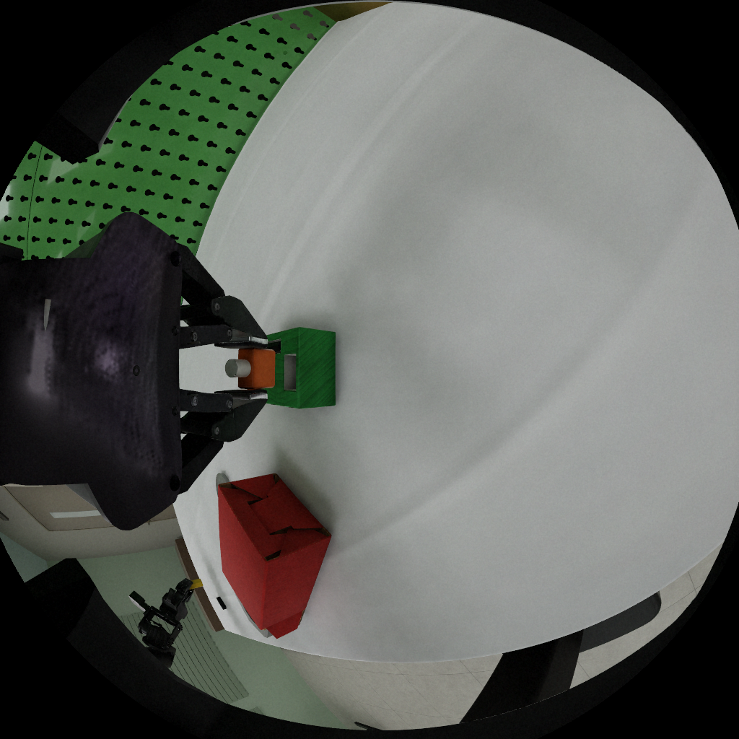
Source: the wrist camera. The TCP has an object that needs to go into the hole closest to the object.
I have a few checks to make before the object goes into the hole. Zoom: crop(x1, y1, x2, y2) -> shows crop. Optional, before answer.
crop(180, 320, 340, 480)
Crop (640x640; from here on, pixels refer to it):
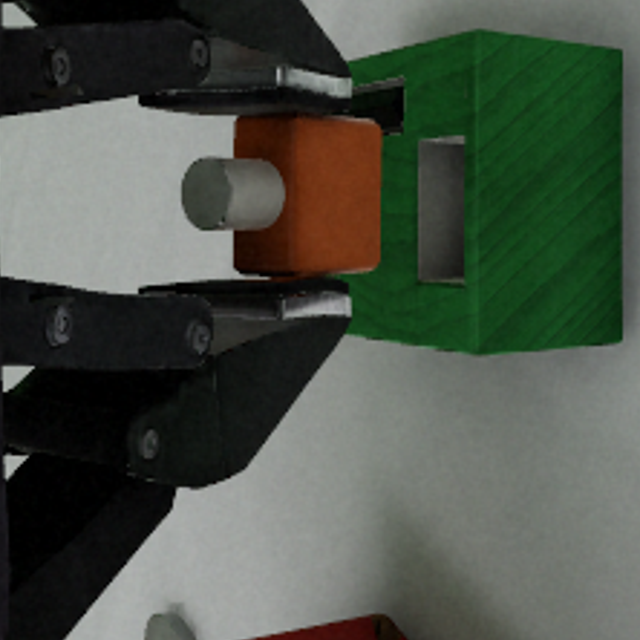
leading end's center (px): (352, 195)
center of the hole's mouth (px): (437, 209)
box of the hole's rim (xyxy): [413, 132, 463, 285]
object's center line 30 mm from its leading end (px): (232, 194)
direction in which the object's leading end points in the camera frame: [0.24, 0.00, 0.97]
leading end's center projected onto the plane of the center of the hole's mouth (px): (462, 197)
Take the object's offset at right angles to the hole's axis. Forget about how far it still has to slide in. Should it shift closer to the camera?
No
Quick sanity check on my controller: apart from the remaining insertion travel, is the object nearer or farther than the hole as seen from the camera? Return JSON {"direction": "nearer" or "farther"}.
{"direction": "nearer"}
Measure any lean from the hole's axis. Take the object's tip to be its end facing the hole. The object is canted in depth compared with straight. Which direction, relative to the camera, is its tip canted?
Away from the camera
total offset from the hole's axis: 0.008 m
